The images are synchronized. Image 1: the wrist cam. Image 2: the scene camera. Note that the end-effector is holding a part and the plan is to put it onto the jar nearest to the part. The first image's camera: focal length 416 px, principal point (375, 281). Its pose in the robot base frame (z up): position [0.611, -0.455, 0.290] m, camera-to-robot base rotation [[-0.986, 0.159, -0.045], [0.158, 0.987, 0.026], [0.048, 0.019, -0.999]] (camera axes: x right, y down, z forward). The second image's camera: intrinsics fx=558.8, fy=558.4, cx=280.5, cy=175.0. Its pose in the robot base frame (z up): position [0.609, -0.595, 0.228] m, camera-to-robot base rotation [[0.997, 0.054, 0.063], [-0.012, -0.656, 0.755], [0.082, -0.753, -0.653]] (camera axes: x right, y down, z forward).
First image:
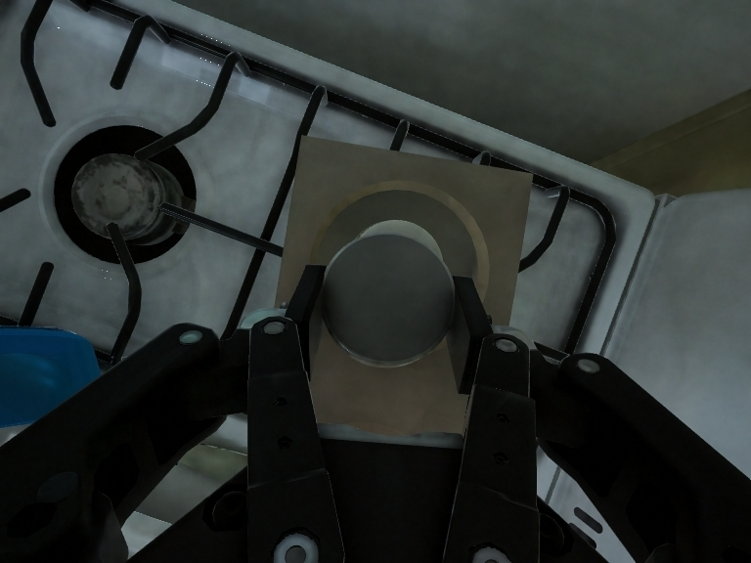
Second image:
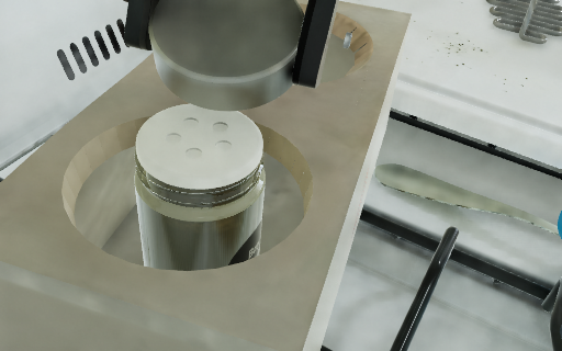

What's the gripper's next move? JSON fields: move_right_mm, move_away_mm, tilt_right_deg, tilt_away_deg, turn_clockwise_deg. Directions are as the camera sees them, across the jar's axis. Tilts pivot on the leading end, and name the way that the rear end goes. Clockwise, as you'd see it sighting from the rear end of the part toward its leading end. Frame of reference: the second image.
{"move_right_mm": -9.0, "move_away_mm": -11.3, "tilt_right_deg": 4, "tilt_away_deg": 16, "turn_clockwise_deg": 0}
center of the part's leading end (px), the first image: (385, 303)
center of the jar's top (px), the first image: (396, 267)
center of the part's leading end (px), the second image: (230, 54)
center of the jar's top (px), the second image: (200, 136)
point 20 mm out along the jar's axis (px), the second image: (199, 81)
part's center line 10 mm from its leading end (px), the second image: (228, 29)
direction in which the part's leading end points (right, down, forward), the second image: [-0.03, 0.54, 0.84]
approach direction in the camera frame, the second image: [-0.08, 0.75, 0.65]
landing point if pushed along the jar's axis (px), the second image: (228, 116)
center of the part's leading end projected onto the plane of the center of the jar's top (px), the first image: (381, 299)
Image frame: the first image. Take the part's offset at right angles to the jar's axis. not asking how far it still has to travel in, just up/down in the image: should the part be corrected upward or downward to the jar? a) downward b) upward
b
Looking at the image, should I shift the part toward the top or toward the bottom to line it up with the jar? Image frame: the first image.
Shift it toward the top of the image.
